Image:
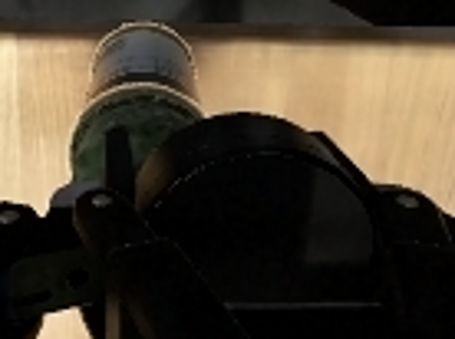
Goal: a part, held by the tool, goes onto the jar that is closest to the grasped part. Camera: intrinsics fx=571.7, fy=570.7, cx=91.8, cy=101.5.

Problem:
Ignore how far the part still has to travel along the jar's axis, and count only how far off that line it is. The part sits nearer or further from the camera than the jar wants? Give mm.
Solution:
Nearer, 5.8 mm.
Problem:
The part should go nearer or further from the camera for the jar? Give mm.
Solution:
Further, 5.8 mm.
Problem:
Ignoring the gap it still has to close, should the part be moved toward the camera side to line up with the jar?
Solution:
No
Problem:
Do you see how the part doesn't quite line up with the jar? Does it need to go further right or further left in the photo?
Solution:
It needs to go further left.
